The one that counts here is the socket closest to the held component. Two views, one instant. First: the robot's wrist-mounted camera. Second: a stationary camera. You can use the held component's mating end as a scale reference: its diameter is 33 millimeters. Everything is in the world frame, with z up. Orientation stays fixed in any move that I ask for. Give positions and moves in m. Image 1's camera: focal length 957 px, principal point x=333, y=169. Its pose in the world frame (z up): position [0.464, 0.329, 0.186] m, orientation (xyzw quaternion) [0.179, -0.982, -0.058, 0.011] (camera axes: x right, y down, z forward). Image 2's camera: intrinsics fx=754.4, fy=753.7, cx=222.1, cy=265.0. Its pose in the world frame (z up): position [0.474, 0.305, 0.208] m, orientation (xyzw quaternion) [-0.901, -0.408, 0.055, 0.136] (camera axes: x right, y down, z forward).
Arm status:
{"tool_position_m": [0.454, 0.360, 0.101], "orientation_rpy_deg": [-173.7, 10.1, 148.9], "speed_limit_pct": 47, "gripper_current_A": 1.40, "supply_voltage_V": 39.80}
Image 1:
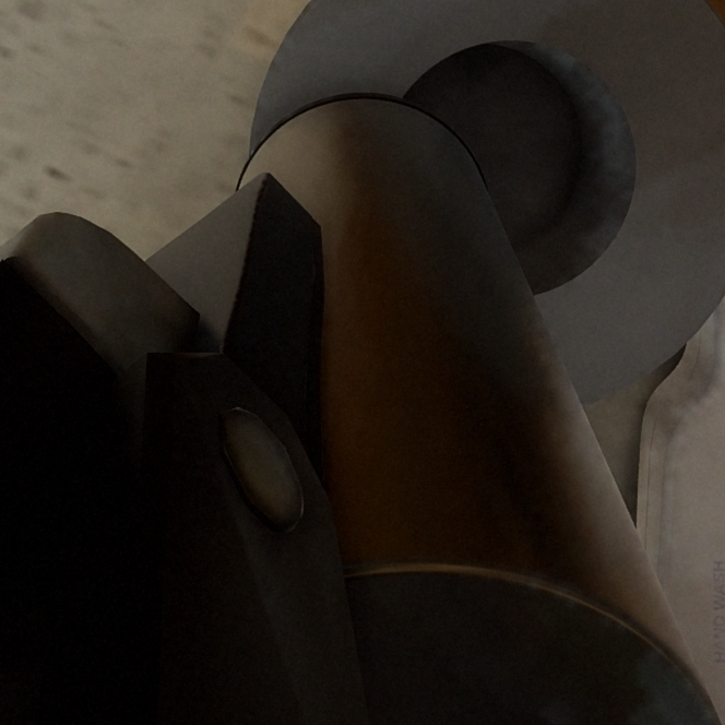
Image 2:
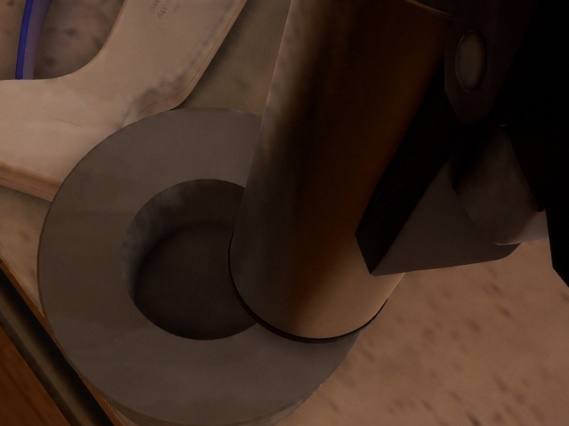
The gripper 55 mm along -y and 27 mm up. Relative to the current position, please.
[0.000, -0.055, 0.027]
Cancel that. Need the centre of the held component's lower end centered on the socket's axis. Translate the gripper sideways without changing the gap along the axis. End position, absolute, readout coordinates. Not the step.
[0.436, 0.349, 0.101]
